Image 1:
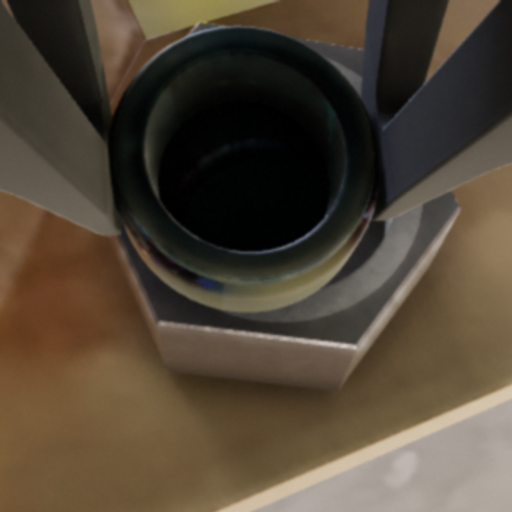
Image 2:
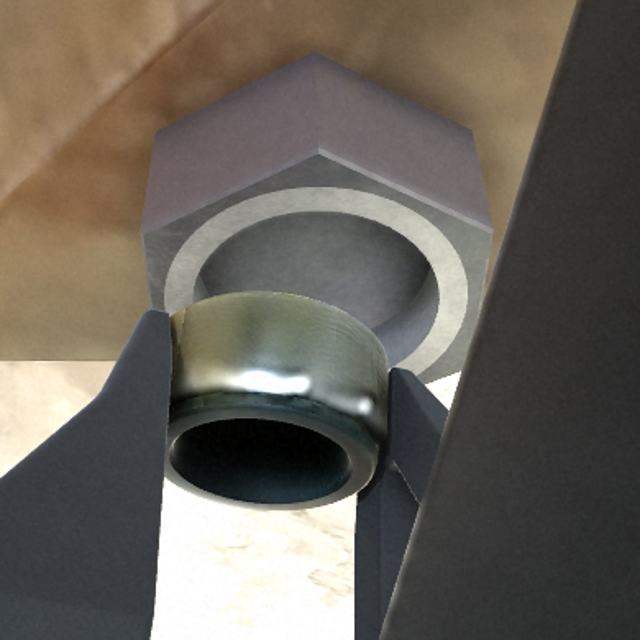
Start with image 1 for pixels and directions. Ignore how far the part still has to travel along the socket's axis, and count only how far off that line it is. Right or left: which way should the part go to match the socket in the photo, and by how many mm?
Right, 4.5 mm
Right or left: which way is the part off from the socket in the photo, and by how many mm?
Left, 4.5 mm
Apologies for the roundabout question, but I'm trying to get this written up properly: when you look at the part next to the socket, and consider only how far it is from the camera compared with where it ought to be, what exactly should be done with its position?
Move it farther from the camera
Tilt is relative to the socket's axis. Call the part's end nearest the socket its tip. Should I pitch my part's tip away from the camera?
No.
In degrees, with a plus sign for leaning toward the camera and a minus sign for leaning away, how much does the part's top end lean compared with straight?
+11.0°
